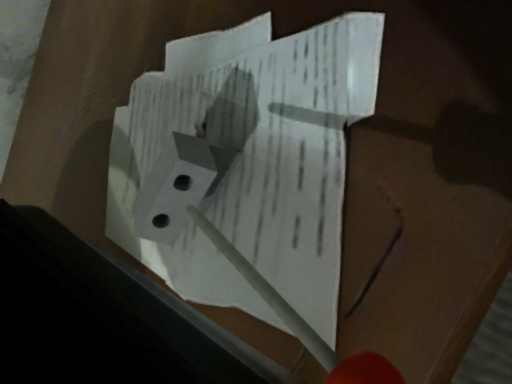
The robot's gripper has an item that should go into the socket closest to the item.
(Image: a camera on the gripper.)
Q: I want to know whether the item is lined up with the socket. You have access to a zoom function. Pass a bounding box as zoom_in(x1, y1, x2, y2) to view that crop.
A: zoom_in(100, 130, 240, 270)
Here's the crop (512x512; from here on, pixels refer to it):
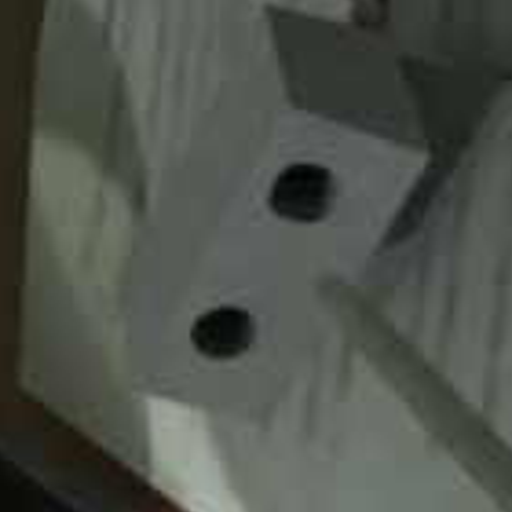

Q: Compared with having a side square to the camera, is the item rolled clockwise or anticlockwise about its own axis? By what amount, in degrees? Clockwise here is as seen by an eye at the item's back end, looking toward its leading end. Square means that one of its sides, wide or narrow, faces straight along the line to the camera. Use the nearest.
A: Unclear from this view: probably between 19° clockwise and 12° anticlockwise. A closer look or another angle would help.

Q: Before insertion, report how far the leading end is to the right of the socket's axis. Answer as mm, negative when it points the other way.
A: -0.7

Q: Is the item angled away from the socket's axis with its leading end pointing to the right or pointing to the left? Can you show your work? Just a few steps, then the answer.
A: Leading end at [320, 277]
30 mm back along its center line: [412, 376]
If it were straight, that would be at [354, 420]
The difference has a component of 66.4 px to the right
At about 8.01 px/mm, that's 66.4 / 8.01 = 8.3 mm
Its back end leans asin(8.3 / 30) = 16° that way, so its leading end points to the left
Answer: left

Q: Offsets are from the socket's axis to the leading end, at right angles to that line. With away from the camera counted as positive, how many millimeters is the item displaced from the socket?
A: -5.7 mm

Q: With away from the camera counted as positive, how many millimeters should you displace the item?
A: 5.7 mm

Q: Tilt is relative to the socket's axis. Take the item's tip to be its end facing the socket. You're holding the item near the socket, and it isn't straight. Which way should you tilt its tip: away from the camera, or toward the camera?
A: toward

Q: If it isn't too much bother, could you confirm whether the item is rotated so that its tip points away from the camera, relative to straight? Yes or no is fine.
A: Yes
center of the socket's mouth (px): [305, 193]
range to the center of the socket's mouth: 25.9 cm
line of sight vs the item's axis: 35°
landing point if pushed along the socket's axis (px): [293, 165]
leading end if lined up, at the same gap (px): [332, 306]
